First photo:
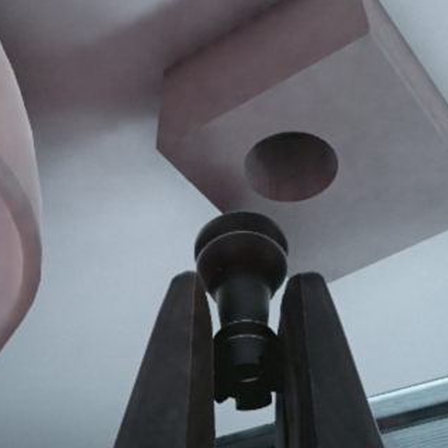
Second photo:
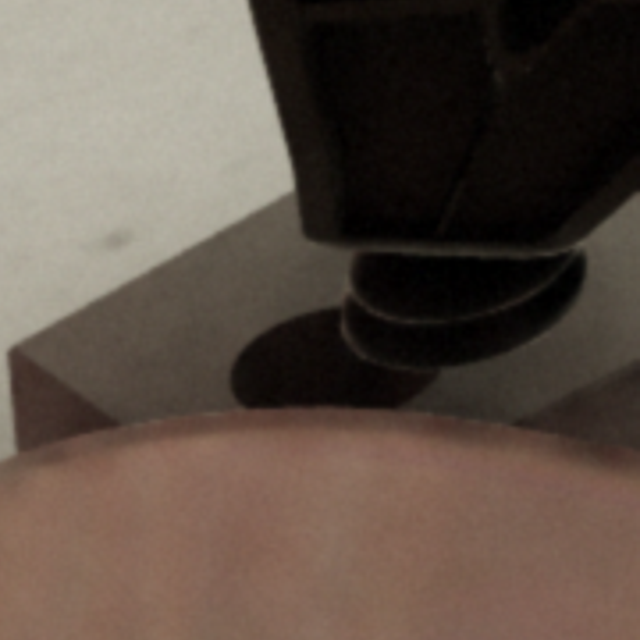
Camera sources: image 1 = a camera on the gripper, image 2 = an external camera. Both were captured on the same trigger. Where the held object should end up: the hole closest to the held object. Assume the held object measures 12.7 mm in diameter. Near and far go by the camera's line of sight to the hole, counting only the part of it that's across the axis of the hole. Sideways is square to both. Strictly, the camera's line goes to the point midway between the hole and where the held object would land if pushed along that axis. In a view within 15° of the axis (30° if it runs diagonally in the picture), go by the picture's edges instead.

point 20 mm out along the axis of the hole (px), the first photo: (302, 281)
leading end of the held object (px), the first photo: (241, 244)
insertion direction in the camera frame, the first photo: [-0.03, -0.62, 0.78]
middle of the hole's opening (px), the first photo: (290, 168)
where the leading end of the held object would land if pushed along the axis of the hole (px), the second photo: (441, 413)
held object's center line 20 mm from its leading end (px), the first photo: (246, 367)
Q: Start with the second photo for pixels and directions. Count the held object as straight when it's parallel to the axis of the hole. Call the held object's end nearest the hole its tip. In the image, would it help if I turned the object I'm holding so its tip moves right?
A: No
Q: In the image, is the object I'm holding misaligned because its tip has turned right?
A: Yes
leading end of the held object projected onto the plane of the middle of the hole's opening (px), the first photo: (239, 199)
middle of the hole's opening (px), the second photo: (335, 364)
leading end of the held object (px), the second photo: (458, 309)
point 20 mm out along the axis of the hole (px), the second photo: (359, 110)
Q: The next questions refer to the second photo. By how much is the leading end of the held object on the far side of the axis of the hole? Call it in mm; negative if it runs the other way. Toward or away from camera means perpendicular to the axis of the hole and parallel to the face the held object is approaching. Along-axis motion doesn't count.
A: -6
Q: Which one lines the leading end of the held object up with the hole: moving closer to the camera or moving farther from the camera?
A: farther
